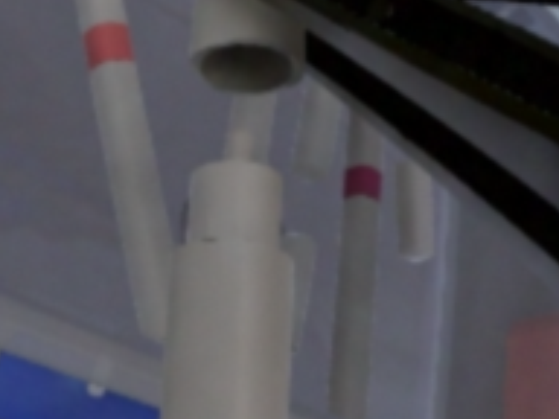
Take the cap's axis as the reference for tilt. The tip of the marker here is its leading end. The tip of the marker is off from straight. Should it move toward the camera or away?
away
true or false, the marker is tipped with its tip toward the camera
true
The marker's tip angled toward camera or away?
toward
